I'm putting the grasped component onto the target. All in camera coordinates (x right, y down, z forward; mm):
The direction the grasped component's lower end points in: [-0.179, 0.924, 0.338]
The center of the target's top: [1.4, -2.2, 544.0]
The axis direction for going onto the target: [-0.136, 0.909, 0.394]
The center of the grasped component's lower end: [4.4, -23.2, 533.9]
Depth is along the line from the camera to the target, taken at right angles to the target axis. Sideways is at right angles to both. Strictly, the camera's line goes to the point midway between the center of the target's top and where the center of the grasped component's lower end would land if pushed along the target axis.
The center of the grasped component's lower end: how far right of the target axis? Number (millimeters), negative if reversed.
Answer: 0

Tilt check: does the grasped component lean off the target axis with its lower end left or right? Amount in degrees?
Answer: 2.3° left

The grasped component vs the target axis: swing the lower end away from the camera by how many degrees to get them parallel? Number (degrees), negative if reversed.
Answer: 3.4

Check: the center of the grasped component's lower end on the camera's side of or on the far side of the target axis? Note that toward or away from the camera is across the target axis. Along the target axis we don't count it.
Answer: camera's side
